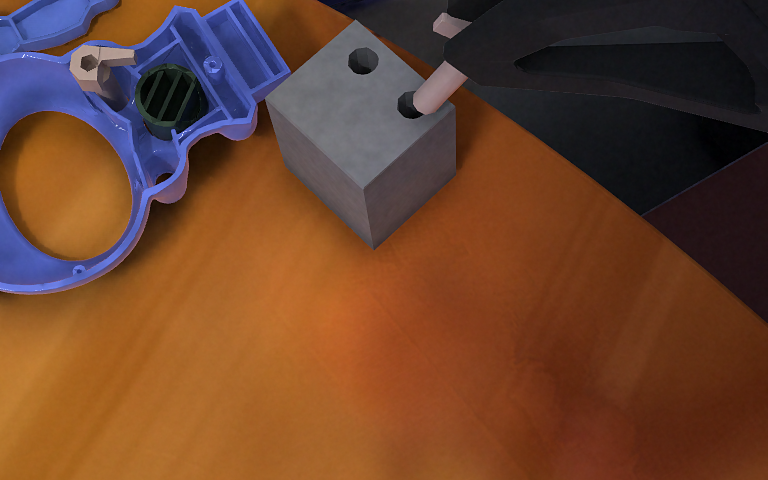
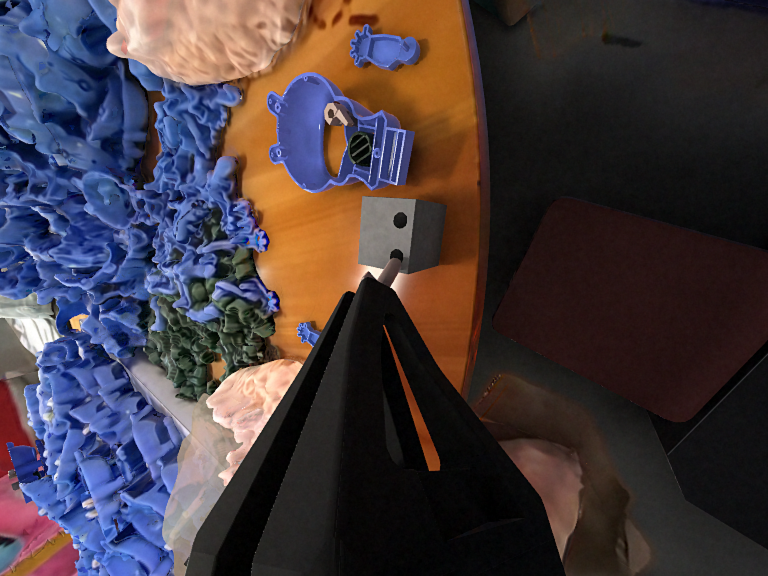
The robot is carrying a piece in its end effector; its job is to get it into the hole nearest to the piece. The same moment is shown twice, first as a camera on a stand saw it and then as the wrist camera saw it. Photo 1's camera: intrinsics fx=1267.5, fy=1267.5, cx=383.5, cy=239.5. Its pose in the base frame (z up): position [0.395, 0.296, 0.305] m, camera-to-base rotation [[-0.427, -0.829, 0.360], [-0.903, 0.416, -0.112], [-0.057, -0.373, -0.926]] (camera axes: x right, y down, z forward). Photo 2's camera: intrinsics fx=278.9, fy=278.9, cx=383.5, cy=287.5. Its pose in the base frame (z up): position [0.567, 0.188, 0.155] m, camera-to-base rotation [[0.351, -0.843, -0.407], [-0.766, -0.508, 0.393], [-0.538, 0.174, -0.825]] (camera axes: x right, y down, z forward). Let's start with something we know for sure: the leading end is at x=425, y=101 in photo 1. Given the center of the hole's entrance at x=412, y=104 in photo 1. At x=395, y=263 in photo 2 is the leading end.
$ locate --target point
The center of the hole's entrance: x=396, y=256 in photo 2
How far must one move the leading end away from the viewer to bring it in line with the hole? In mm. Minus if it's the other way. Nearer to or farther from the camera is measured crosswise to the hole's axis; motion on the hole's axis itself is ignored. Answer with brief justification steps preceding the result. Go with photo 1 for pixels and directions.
Photo 1: leading end at x=425, y=101, hole at x=412, y=104
Photo 2: leading end at x=395, y=263, hole at x=396, y=256
Let g be the gap along the axis, d the offset away from photo 1's camera, and s the offset to the right in photo 1
s ≈ 3.1 mm
In photo 1 it looks 0.4 mm out along the axis: 0.47 g + 0.88 d - 0.01 s = 0.4
In photo 2 it looks 1.1 mm out along the axis: 0.51 g - 0.73 d - 0.46 s = 1.1
Solving: g = 3.2 mm, d = -1.2 mm
So: 1.2
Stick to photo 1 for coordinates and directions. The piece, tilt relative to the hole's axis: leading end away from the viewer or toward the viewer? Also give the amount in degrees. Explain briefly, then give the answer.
Leading end at x=425, y=101
10 mm back along its center line: x=442, y=84
If it were straight, that would be at x=424, y=80
The difference has a component of 2.7 px toward the viewer
At about 3.89 px/mm, that's 2.7 / 3.89 = 0.7 mm
Its rear end leans asin(0.7 / 10) = 4° that way, so its leading end points away from the viewer
So: 4 degrees away
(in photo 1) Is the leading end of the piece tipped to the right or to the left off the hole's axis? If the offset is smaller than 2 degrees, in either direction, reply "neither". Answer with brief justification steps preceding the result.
Leading end at x=425, y=101
10 mm back along its center line: x=442, y=84
If it were straight, that would be at x=424, y=80
The difference has a component of 17.7 px to the right
At about 4.42 px/mm, that's 17.7 / 4.42 = 4.0 mm
Its rear end leans asin(4.0 / 10) = 24° that way, so its leading end points to the left
So: Left
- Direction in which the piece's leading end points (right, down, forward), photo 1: [-0.35, 0.30, 0.89]
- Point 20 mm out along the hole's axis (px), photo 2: x=372, y=260
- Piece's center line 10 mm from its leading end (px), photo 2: x=389, y=274
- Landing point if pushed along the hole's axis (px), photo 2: x=398, y=263
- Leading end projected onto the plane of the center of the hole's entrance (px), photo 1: x=425, y=108
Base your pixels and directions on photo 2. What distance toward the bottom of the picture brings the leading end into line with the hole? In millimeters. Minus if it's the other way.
-3.2
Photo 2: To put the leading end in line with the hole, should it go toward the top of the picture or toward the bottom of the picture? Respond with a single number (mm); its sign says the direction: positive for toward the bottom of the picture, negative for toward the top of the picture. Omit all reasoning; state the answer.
-3.2
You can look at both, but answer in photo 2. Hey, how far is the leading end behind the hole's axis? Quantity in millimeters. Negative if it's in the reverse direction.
-0.5
